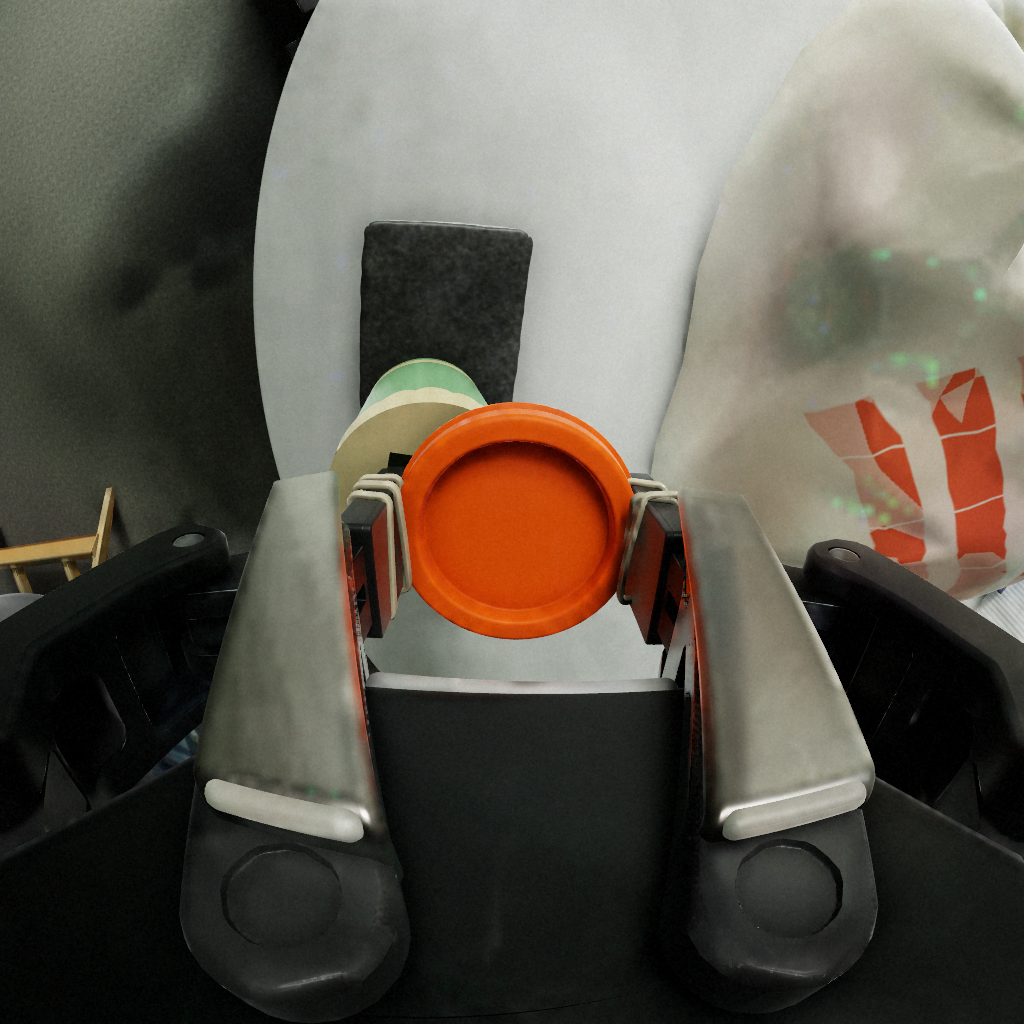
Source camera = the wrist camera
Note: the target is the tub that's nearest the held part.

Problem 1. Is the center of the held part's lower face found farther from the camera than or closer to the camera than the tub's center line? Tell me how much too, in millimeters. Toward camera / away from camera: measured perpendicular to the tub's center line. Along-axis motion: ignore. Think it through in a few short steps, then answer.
Leading end at (516, 524), tub at (427, 498)
Gap along the axis ≈ 12.2 mm
Pushed straight on, it lands at (507, 494)
Its miss has a component of 8.3 px farther from the camera
Scale that way ≈ 3.7 px/mm
Offset = 8.3 / 3.7 = 2.2 mm
Answer: Farther, 2.2 mm
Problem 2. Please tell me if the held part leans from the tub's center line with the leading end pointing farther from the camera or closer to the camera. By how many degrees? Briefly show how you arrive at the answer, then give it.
Leading end at (516, 524)
10 mm back along its center line: (516, 544)
If it were straight, that would be at (524, 554)
The difference has a component of 9.6 px closer to the camera
At about 4.01 px/mm, that's 9.6 / 4.01 = 2.4 mm
Its rear end leans asin(2.4 / 10) = 14° that way, so its leading end points farther from the camera
Answer: Farther, 14 degrees
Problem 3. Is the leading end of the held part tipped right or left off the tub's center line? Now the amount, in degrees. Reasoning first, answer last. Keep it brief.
Leading end at (516, 524)
10 mm back along its center line: (516, 544)
If it were straight, that would be at (524, 554)
The difference has a component of 7.4 px left
At about 5.15 px/mm, that's 7.4 / 5.15 = 1.4 mm
Its rear end leans asin(1.4 / 10) = 8° that way, so its leading end points right
Answer: Right, 8 degrees
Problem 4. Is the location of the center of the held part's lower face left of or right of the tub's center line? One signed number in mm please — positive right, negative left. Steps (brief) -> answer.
Leading end at (516, 524), tub at (427, 498)
Gap along the axis ≈ 12.2 mm
Pushed straight on, it lands at (507, 494)
Its miss has a component of 79.8 px right
Scale that way ≈ 4.38 px/mm
Offset = 79.8 / 4.38 = 18.2 mm
Answer: 18.2
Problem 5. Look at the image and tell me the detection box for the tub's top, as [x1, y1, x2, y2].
[327, 402, 527, 575]
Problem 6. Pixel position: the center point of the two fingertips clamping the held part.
(514, 505)
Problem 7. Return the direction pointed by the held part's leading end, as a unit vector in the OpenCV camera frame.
[0.01, -0.36, 0.93]
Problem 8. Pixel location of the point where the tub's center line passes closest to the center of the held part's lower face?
(428, 529)
